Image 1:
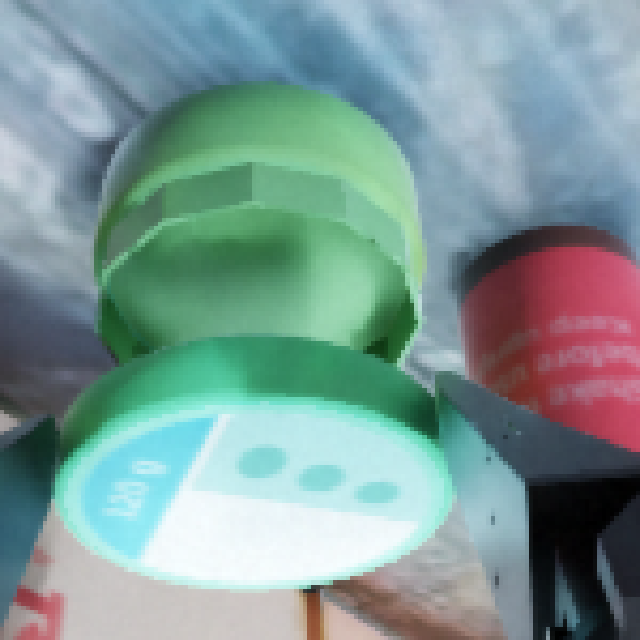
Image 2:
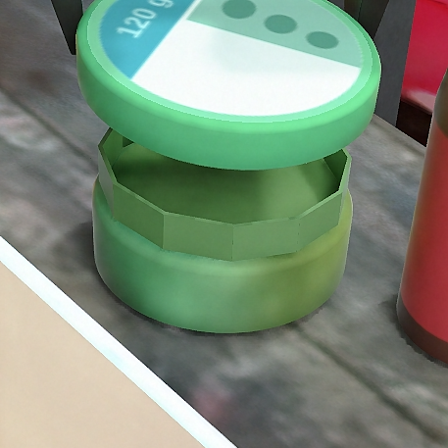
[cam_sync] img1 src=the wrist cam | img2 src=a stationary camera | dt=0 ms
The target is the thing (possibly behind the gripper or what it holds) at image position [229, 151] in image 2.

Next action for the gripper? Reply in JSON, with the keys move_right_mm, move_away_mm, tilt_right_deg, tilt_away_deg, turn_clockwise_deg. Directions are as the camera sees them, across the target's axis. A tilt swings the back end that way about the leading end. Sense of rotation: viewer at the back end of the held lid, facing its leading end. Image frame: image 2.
{"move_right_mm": 0.4, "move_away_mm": 8.2, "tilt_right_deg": -1, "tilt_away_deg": 3, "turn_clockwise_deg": 0}

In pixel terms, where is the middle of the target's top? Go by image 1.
(258, 326)

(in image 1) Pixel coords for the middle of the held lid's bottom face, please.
(255, 446)

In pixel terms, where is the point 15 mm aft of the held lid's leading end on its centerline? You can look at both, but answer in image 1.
(255, 505)

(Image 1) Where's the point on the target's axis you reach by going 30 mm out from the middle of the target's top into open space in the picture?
(257, 425)

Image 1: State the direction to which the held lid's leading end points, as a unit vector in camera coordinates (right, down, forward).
[-0.02, -0.74, 0.67]

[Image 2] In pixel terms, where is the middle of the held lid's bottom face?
(231, 85)

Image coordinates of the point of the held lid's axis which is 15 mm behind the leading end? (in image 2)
(234, 43)

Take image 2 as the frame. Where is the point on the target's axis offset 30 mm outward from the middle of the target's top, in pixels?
(233, 72)

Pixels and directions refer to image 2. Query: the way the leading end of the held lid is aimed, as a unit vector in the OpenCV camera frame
[-0.23, 0.72, 0.65]

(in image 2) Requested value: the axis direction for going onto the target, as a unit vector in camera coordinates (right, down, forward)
[-0.20, 0.76, 0.62]

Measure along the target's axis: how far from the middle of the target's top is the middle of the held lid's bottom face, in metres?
0.0300 m

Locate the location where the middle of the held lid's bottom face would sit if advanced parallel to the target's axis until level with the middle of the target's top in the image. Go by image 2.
(227, 165)

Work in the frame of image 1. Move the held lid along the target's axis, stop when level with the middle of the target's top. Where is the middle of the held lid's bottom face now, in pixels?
(256, 347)

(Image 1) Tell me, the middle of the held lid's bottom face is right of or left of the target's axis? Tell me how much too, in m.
Left, 0.0005 m
